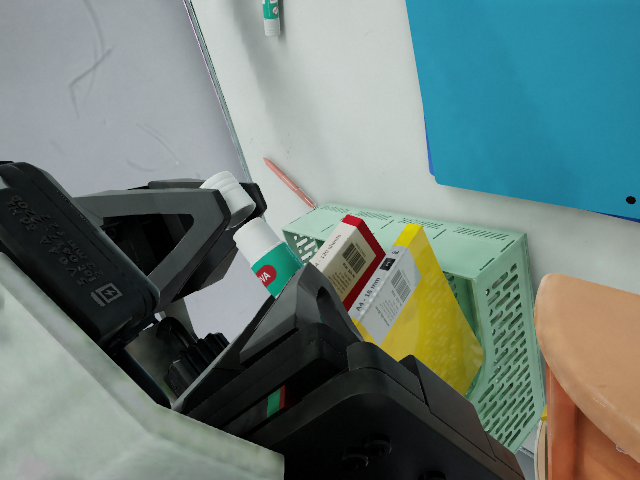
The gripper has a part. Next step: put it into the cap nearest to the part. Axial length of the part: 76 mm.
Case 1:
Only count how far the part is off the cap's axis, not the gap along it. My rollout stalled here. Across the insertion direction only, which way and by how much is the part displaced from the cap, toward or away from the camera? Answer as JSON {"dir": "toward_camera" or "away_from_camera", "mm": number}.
{"dir": "toward_camera", "mm": 4.8}
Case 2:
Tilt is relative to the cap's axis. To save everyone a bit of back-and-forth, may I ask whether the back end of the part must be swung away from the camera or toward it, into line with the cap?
Toward
